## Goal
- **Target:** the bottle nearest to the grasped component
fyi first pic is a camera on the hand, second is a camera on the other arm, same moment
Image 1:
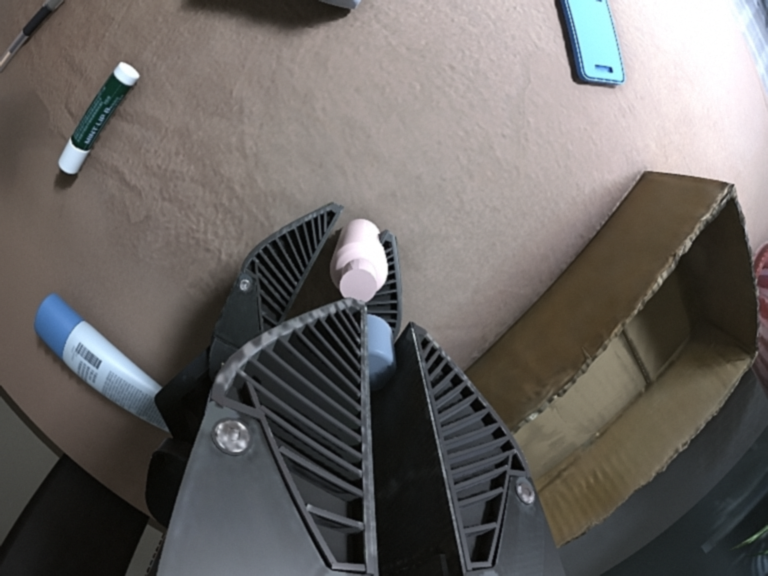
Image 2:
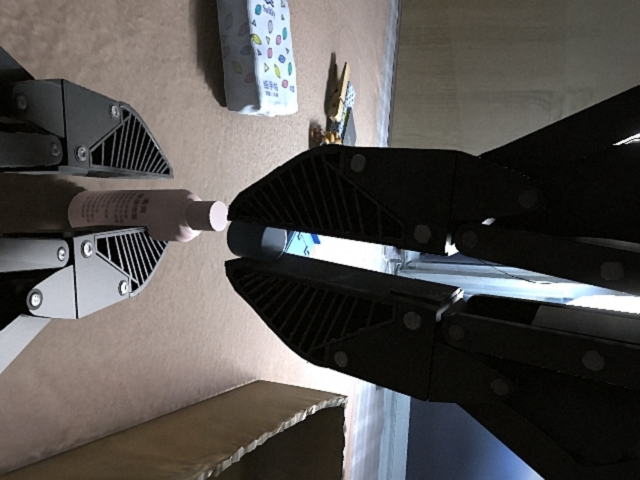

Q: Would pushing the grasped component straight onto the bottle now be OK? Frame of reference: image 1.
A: Not yet. Tilt the grasped component's rear end 10.0 degrees to the near side, pivoting on its leading end. Move the grasped component 2 mm left and 9 mm to the near side. Then slide it straight on.
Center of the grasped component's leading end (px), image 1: x=365, y=334
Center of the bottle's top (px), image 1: x=358, y=286
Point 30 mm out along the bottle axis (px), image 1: x=355, y=333
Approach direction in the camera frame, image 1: [-0.05, -0.35, 0.93]
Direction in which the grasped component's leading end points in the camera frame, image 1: [-0.06, -0.51, 0.86]
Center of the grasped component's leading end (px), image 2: x=240, y=234
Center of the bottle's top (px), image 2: x=219, y=216
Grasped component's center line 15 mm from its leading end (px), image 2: x=274, y=241
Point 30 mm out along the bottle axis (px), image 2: x=289, y=217
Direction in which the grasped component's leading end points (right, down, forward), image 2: [-0.84, -0.14, 0.53]
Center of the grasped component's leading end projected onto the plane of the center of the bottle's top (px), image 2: x=208, y=233
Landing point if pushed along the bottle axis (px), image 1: x=364, y=313
